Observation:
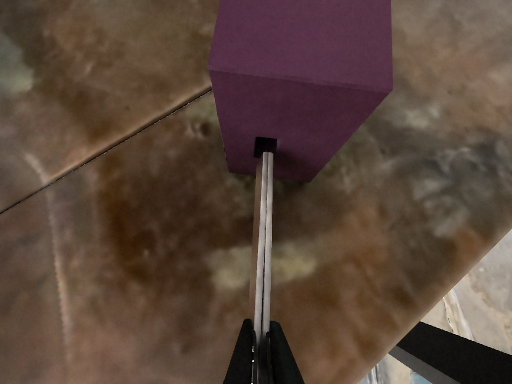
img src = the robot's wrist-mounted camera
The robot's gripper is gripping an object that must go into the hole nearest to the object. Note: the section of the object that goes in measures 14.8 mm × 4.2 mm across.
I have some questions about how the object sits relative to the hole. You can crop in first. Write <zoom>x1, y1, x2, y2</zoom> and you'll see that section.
<zoom>150, 110, 390, 350</zoom>
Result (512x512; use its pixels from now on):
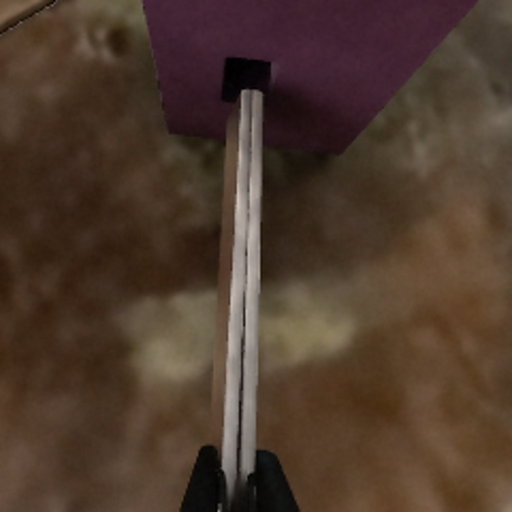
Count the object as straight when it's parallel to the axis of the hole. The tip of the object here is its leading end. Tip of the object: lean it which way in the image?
Right
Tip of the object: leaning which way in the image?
Left
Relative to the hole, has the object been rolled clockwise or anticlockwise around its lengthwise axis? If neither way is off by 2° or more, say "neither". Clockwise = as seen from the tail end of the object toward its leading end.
Clockwise
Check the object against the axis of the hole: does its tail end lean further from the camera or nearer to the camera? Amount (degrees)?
Nearer, 1°
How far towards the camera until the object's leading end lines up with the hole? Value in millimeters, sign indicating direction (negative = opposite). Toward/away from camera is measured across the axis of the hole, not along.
+3
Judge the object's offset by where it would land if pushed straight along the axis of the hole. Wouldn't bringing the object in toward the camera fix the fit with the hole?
Yes
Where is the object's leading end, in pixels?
[244, 104]
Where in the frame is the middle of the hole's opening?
[247, 84]
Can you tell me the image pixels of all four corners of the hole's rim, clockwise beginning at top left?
[224, 55], [280, 62], [266, 107], [220, 101]
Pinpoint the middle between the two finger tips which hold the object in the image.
[229, 482]
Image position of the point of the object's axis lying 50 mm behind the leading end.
[233, 390]
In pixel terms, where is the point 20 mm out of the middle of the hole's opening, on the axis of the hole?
[235, 189]
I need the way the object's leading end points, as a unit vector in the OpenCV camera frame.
[0.05, -0.96, 0.27]
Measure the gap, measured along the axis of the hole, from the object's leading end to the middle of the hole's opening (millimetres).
3 mm
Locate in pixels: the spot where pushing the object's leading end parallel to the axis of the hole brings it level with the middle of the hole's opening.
[246, 89]
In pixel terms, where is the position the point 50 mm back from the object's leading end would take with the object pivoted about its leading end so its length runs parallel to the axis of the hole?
[210, 387]
